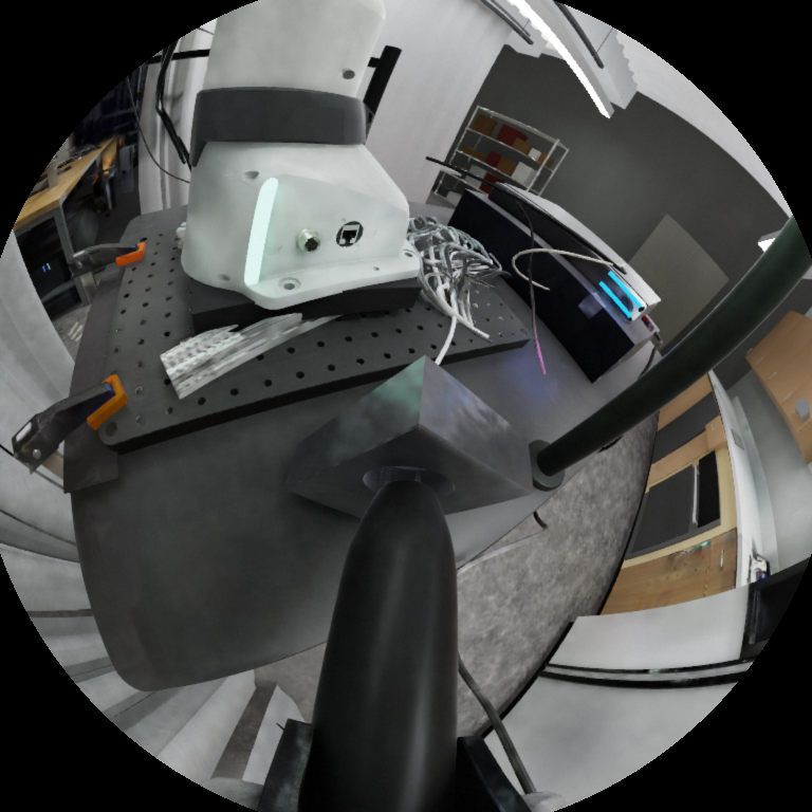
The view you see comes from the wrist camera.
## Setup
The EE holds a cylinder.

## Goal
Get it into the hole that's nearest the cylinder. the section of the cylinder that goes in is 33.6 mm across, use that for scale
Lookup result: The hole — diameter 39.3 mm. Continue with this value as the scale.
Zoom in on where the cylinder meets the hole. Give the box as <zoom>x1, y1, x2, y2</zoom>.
<zoom>120, 290, 580, 750</zoom>
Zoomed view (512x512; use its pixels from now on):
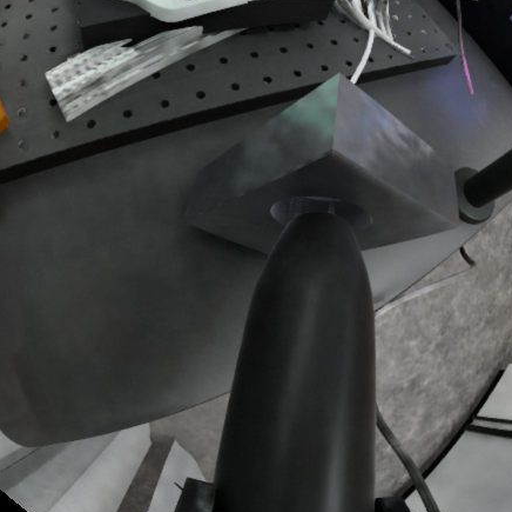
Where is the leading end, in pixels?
[319, 231]
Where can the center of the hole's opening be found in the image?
[321, 218]
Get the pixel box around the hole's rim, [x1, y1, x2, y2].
[270, 196, 372, 235]
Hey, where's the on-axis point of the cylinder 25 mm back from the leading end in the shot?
[313, 287]
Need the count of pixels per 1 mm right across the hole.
2.6
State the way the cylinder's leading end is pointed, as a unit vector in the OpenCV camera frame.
[0.08, -0.54, 0.84]
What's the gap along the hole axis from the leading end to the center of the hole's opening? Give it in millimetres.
5 mm
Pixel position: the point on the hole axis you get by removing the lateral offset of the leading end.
[319, 230]
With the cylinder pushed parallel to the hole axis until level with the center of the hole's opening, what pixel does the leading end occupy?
[320, 218]
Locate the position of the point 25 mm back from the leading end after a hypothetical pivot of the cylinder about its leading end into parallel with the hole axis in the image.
[312, 295]
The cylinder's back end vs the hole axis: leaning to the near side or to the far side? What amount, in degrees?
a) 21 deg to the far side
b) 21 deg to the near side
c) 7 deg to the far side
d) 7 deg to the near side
b
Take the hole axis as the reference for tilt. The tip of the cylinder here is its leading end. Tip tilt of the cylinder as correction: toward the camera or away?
As correction, the tip should be tilted 21° toward the camera.
